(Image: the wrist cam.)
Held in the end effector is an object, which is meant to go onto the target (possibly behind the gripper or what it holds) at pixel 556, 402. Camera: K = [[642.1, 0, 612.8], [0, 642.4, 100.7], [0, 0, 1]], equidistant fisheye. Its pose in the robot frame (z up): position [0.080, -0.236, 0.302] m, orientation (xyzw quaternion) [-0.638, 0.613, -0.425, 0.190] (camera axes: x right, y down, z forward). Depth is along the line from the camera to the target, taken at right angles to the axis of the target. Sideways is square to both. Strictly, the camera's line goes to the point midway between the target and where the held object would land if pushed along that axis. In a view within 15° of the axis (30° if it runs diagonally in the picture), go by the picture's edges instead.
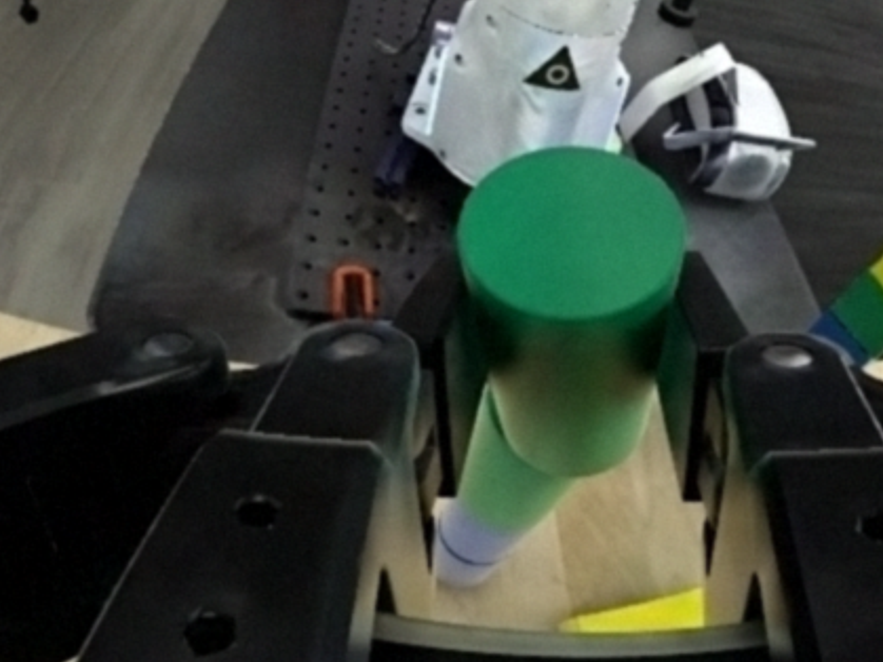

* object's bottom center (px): [573, 411]
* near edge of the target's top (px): [522, 454]
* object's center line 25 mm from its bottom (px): [572, 352]
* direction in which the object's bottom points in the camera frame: [-0.04, 0.78, 0.62]
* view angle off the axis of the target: 29°
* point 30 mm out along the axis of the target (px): [598, 332]
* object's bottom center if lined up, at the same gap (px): [564, 389]
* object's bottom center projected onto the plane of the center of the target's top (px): [565, 423]
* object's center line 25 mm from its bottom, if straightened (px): [612, 352]

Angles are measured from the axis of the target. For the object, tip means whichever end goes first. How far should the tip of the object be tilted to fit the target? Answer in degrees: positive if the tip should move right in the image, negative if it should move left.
-13°

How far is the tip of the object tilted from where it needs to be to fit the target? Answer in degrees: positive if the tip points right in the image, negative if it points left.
+13°

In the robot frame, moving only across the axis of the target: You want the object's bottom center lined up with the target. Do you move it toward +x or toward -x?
+x

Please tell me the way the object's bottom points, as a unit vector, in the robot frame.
[0.00, -0.27, -0.96]

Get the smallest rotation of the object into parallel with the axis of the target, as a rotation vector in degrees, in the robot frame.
[16, 0, 0]

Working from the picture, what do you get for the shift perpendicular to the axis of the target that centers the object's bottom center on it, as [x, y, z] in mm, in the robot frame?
[4.8, 1.6, 0.0]

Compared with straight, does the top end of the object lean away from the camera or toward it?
toward

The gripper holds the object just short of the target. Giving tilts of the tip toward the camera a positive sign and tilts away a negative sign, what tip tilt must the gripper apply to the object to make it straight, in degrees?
+9°

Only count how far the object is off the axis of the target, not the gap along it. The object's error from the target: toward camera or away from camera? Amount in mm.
Toward camera, 3.2 mm.

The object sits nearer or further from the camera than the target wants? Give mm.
Nearer, 3.2 mm.
